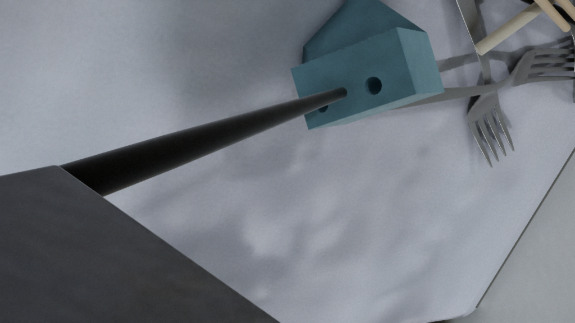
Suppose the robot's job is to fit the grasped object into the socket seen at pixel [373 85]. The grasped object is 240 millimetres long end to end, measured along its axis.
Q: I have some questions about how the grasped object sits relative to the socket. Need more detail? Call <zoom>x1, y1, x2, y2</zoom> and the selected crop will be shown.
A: <zoom>290, 30, 420, 160</zoom>
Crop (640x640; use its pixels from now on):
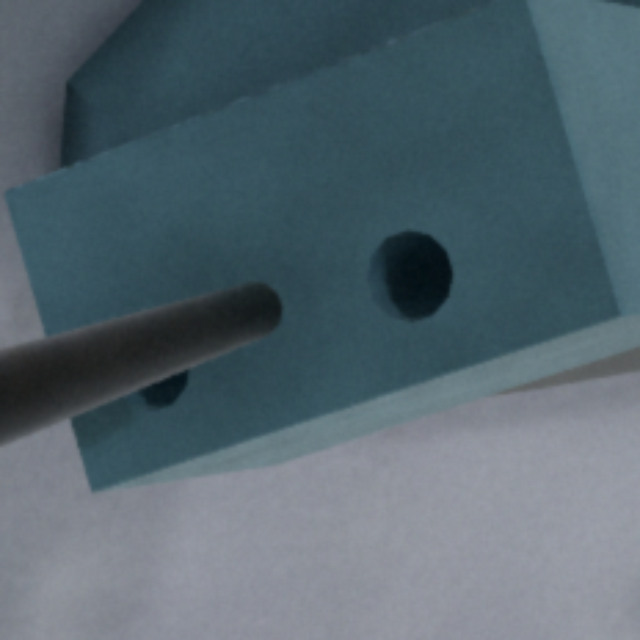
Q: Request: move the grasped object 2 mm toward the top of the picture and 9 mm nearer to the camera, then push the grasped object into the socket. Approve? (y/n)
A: No. Tilt the grasped object's back end 4° toward the top of the picture and 9° further from the camera, pivoting on its leading end. Then make that move, and push it straight in.
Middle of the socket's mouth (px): (409, 276)
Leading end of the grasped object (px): (257, 309)
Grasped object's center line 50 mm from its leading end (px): (65, 375)
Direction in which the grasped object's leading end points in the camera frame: [0.32, -0.18, 0.93]
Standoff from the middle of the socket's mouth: 11 mm
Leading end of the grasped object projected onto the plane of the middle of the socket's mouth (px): (310, 306)
